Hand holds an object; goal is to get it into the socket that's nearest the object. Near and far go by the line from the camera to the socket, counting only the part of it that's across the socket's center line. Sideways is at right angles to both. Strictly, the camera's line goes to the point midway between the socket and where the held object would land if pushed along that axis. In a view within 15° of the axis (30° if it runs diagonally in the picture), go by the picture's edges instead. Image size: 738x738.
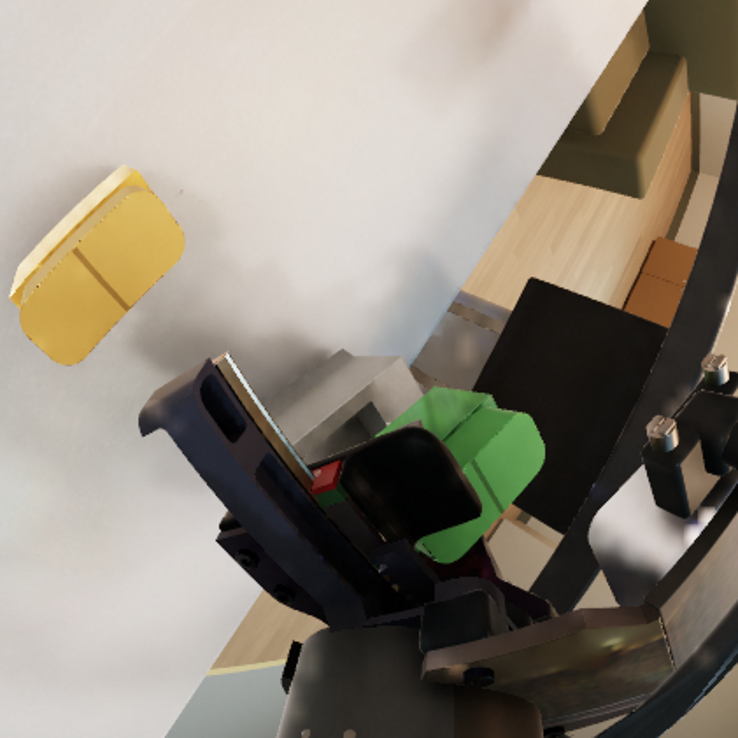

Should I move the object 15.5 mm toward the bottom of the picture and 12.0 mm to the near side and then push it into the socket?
No. Tilt the object's tail end 4 degrees toward the top of the picture and 3 degrees to the far side, pivoting on its leading end. Then make that move, and guide it straight in.

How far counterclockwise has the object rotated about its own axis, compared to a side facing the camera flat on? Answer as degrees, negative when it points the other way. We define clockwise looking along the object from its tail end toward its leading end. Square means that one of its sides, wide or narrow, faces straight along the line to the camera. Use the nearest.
-29

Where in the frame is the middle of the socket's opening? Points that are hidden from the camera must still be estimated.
(341, 466)

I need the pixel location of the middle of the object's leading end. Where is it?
(402, 453)

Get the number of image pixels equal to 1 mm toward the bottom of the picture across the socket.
2.1

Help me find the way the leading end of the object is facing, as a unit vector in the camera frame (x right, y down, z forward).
[-0.58, 0.05, 0.81]

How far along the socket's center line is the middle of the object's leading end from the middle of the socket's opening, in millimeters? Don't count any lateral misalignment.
25.9 mm

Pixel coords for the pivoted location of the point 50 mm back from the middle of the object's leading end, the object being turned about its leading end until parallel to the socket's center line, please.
(482, 476)

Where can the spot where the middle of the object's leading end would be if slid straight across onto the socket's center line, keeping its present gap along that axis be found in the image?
(368, 478)

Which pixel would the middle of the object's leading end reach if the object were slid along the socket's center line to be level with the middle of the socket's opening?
(372, 444)
